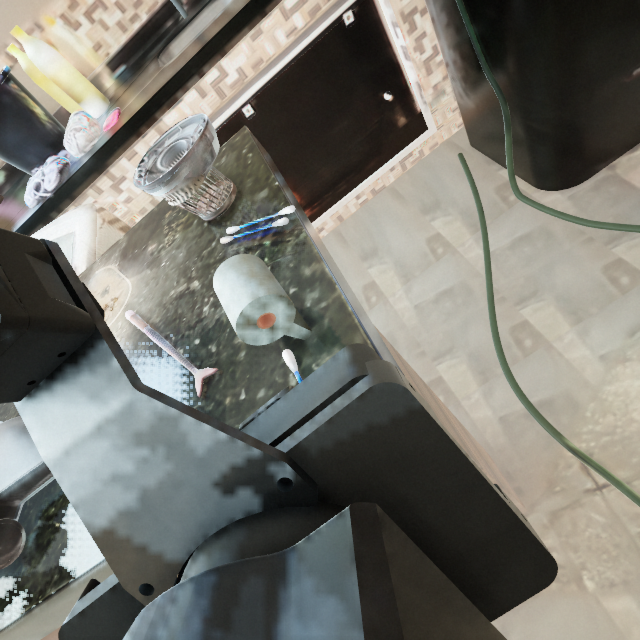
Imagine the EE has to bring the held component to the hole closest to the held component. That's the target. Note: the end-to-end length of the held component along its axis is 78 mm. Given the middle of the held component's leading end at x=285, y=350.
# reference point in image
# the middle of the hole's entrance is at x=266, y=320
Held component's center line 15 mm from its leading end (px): x=295, y=370
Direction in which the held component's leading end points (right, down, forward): [-0.39, -0.63, 0.67]
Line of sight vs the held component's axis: 49 degrees
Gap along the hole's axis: 29.7 mm
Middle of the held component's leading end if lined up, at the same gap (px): x=285, y=352
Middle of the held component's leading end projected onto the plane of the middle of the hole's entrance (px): x=266, y=318
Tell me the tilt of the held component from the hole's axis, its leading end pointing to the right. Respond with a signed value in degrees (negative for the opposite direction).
4
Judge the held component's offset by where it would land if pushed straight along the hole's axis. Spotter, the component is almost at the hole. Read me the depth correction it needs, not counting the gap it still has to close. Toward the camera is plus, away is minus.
-1.7 mm
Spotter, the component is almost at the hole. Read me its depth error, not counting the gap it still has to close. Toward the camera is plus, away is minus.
+1.7 mm
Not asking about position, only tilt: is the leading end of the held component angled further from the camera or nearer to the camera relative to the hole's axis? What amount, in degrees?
1 degree nearer
